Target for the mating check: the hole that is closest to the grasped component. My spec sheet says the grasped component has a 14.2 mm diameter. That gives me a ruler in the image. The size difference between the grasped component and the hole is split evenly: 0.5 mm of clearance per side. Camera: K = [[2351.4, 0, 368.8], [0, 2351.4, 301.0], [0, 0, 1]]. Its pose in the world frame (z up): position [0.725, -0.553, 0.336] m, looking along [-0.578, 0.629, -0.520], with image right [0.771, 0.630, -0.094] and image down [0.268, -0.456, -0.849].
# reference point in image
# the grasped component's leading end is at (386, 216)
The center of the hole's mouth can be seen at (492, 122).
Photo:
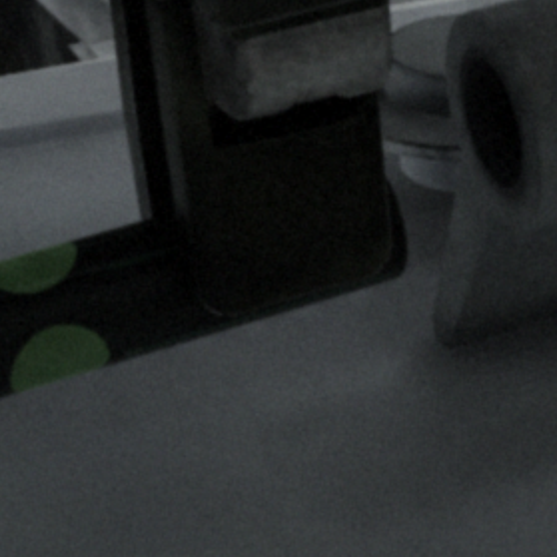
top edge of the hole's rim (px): (473, 57)
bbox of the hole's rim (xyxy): [463, 57, 521, 187]
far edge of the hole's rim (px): (470, 130)
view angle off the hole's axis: 69°
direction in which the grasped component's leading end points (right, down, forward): [0.92, -0.28, 0.29]
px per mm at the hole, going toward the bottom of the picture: 8.9
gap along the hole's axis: 13.6 mm
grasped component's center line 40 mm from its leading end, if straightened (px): (46, 314)
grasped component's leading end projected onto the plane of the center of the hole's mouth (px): (495, 184)

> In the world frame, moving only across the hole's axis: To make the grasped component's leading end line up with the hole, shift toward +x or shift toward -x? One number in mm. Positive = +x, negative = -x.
0.3

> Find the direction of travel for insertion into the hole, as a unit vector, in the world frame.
[0.47, 0.88, 0.00]

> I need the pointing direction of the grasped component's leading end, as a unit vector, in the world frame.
[0.47, 0.89, 0.00]

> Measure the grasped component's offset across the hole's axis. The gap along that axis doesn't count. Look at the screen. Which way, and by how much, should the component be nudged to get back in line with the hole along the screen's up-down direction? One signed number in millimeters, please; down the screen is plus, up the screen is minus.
-6.8 mm

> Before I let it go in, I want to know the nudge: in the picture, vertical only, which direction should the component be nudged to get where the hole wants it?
Up

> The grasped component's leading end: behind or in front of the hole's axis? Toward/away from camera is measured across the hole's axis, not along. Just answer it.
behind

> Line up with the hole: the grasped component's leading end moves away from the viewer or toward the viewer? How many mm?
toward, 4.4 mm

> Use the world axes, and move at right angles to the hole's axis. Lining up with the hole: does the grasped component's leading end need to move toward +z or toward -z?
+z
